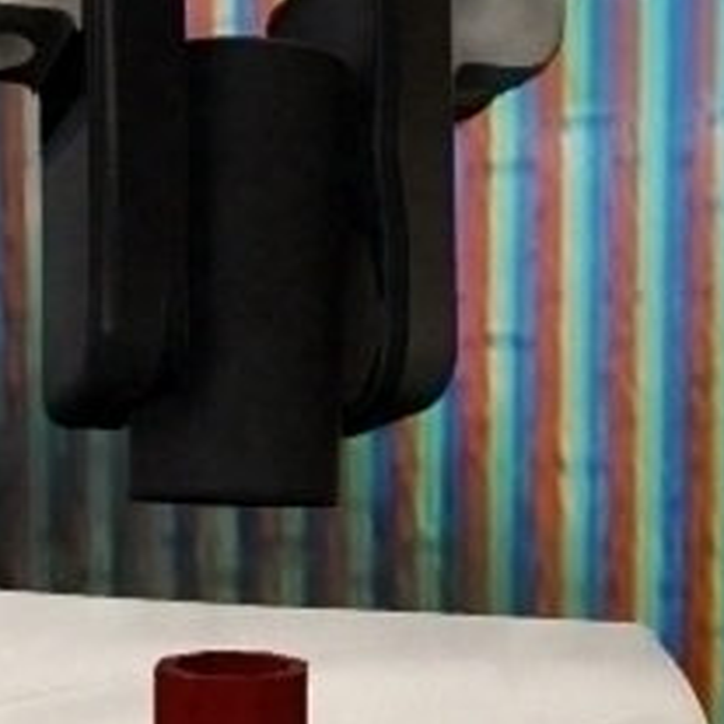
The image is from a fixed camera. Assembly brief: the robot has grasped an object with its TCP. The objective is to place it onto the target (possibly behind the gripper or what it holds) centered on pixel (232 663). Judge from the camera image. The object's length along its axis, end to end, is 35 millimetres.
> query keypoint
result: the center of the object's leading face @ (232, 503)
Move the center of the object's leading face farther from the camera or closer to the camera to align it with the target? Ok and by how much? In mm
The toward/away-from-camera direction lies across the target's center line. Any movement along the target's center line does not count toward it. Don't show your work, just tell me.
0.4 mm closer
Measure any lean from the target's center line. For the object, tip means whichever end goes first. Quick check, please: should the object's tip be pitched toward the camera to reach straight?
No
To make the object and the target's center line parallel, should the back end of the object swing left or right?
Left
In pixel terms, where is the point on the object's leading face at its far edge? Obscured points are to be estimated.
(232, 506)
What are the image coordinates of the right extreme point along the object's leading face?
(339, 506)
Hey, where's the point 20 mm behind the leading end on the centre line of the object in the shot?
(240, 251)
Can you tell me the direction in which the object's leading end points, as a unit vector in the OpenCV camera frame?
[-0.03, 1.00, -0.05]
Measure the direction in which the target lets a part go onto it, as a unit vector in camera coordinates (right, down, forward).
[0.00, 1.00, 0.08]
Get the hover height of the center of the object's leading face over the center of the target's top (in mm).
12.7
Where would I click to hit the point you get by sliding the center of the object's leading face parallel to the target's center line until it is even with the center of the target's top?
(233, 662)
